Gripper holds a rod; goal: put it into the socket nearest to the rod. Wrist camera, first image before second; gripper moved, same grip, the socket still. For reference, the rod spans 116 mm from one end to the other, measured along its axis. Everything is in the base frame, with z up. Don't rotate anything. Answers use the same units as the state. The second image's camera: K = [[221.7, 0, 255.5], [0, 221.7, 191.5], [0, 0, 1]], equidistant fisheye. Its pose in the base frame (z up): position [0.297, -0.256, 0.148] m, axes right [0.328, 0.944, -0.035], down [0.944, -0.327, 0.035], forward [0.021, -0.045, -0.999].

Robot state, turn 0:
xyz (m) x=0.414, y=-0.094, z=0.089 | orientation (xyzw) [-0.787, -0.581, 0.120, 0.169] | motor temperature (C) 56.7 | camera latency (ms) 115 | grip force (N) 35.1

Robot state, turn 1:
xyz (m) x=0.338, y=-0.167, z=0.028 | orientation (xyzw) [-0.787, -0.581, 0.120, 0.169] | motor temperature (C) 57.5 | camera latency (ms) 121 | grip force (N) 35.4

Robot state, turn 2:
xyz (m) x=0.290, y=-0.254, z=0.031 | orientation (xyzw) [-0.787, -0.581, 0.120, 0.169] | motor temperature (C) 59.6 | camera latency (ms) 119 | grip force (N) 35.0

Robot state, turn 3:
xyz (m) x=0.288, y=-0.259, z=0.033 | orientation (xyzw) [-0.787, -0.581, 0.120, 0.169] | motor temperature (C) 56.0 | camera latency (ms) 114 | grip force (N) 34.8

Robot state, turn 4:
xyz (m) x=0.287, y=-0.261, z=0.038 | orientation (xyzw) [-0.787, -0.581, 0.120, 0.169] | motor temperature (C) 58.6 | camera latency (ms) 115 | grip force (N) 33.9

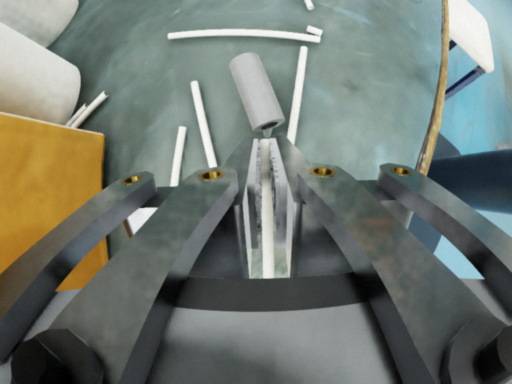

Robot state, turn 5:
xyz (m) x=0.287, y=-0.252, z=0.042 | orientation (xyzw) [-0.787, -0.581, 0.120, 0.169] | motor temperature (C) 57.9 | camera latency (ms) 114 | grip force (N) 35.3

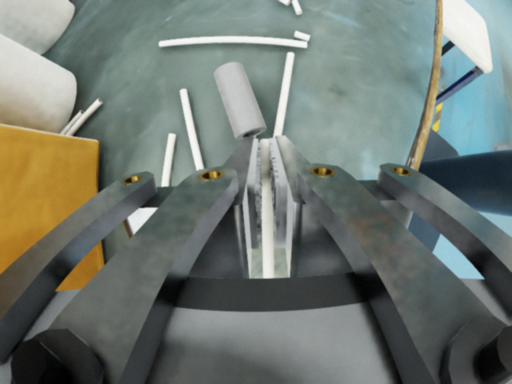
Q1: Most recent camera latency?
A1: 114 ms
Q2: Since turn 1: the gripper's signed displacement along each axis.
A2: x=-0.051, y=-0.085, z=0.014
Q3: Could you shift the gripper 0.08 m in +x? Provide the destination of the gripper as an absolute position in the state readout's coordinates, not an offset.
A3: x=0.367, y=-0.252, z=0.042
